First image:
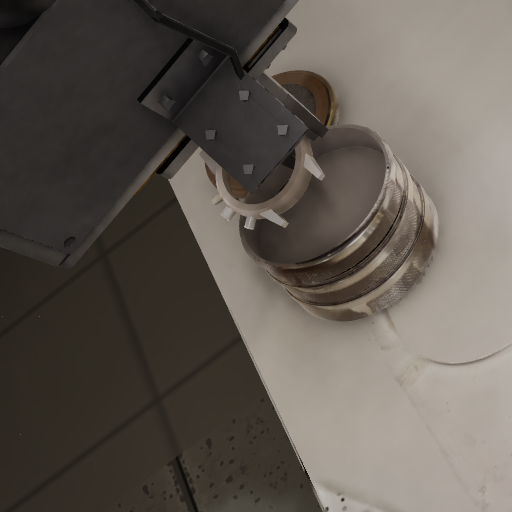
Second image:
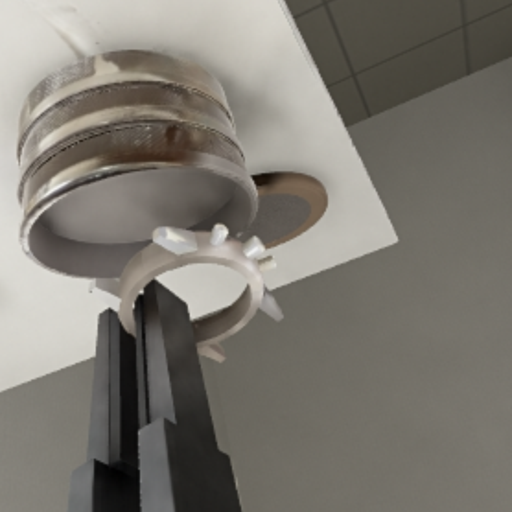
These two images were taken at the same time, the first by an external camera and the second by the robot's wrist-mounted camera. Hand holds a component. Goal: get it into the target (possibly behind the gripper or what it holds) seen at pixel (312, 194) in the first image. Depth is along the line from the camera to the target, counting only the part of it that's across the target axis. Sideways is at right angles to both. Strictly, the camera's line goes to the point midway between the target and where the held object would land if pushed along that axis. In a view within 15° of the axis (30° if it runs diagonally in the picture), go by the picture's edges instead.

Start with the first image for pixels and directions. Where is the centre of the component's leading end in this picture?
x=269, y=170

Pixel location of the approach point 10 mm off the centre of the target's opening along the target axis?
x=299, y=179

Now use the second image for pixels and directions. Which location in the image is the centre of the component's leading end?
x=188, y=280

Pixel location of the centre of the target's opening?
x=144, y=230

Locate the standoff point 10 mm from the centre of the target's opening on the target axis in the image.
x=149, y=262

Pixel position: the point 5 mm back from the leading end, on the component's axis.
x=191, y=294

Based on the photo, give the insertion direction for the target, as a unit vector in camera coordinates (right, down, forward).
[-0.22, -0.78, 0.59]

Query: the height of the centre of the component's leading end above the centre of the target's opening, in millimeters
15.7 mm

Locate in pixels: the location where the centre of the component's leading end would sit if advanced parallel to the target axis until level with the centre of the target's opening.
x=179, y=230

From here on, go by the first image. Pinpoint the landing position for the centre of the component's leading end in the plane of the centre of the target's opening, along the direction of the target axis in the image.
x=290, y=194

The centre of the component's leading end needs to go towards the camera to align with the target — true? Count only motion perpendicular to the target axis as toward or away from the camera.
yes

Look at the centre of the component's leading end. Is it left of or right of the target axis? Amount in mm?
left, 6.2 mm

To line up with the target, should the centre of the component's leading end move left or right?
right

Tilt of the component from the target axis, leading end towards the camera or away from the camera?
away

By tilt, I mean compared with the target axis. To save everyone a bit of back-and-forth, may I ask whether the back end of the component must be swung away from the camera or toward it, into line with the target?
Away

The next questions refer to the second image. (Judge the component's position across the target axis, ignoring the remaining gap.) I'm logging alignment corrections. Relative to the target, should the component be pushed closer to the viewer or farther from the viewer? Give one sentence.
It should be pushed closer to the viewer.

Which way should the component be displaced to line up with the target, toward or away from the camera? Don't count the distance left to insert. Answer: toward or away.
toward
